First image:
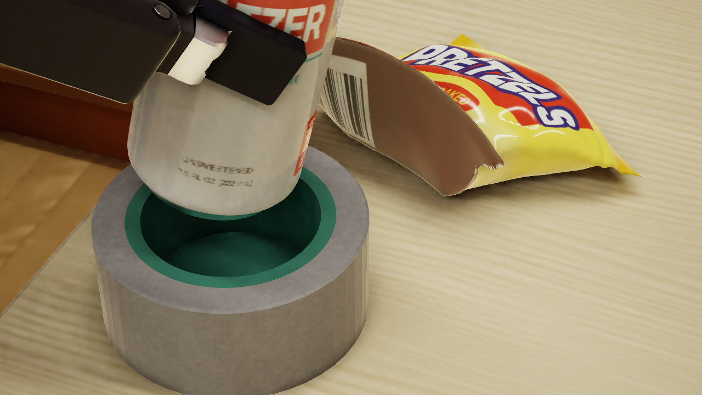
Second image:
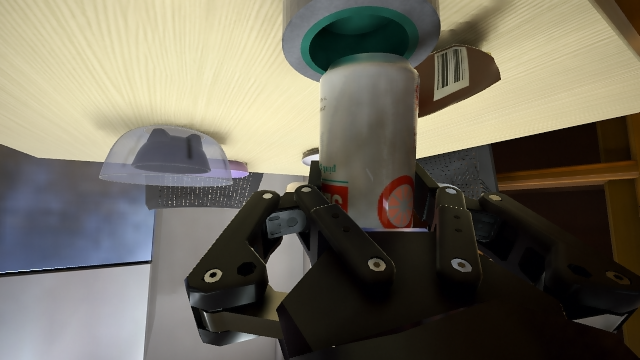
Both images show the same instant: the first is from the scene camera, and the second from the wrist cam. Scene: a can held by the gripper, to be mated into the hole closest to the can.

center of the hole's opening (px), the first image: [230, 215]
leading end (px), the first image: [210, 175]
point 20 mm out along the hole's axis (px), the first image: [227, 169]
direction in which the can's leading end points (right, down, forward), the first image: [-0.22, 0.76, 0.62]
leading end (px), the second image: [368, 67]
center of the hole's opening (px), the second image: [357, 51]
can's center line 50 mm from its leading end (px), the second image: [365, 151]
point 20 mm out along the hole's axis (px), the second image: [358, 82]
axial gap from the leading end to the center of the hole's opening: 14 mm
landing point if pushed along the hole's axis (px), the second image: [367, 45]
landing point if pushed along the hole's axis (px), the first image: [212, 207]
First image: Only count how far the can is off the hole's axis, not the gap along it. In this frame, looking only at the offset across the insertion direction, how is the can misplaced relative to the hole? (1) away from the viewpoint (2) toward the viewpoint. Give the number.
1
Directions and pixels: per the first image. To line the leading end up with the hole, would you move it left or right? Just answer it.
right
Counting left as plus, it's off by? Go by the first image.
6 mm
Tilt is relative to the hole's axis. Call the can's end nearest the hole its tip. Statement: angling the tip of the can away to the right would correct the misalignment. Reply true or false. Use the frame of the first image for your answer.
true
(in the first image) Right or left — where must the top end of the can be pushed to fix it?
It must be pushed to the left.
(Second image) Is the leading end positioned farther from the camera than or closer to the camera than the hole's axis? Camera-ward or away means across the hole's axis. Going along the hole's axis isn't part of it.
closer
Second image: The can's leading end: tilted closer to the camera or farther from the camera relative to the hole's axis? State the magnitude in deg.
closer, 12.2 deg
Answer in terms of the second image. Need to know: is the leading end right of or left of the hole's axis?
right
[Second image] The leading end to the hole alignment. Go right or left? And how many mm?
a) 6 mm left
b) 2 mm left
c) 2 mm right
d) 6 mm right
a
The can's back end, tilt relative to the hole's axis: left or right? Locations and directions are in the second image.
left
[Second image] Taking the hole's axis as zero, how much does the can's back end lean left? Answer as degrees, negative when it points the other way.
+3.0
